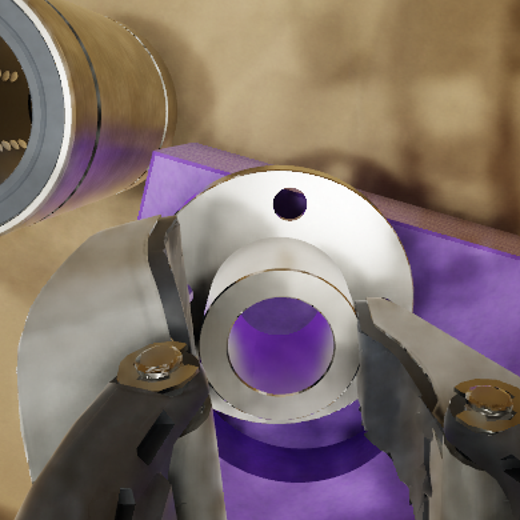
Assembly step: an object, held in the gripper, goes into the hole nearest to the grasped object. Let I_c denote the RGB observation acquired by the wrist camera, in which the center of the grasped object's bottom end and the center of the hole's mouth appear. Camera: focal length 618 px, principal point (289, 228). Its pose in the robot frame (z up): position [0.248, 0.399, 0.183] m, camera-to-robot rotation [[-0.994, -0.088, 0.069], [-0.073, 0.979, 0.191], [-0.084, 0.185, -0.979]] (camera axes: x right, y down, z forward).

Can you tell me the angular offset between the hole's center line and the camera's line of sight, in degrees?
24

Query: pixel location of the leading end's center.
(278, 293)

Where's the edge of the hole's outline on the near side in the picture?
(322, 250)

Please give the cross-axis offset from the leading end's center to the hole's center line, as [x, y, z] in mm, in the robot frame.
[-3.4, 21.9, 0.0]

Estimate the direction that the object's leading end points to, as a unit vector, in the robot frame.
[0.12, -0.06, -0.99]

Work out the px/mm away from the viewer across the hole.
3.9

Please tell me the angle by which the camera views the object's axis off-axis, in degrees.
21

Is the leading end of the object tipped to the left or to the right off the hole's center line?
left

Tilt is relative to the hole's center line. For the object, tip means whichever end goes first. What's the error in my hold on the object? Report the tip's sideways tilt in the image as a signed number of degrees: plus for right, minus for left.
-7°

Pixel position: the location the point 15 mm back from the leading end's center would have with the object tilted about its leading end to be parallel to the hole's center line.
(270, 316)

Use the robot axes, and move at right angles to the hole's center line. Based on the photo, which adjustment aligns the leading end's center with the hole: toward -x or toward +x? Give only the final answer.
-x

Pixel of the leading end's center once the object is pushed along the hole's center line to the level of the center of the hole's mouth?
(283, 278)

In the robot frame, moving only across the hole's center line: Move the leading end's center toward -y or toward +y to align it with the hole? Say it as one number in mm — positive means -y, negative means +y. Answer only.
-22

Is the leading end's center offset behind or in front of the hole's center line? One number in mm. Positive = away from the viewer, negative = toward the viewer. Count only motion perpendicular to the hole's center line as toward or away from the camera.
-21

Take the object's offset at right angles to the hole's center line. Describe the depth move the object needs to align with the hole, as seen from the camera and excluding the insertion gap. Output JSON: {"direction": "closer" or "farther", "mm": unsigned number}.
{"direction": "farther", "mm": 21}

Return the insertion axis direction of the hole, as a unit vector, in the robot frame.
[0.00, 0.00, -1.00]

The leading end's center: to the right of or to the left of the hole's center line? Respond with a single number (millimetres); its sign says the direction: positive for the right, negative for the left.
-7

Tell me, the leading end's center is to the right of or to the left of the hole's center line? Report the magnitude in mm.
7 mm left

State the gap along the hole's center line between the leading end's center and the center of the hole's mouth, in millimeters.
12

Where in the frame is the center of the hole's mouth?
(291, 368)

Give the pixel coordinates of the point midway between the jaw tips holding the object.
(279, 324)
